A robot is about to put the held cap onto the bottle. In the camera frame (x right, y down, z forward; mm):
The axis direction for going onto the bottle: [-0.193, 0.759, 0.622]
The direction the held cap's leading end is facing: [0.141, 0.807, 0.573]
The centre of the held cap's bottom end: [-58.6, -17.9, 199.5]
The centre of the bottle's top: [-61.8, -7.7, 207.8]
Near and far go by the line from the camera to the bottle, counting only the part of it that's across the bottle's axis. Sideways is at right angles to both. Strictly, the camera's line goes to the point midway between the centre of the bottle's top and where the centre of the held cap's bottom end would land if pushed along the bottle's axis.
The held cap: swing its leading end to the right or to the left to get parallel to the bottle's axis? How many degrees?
Left, 18 degrees

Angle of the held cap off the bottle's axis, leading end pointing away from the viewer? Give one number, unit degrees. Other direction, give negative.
-8

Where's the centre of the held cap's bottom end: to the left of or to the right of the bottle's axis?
Right
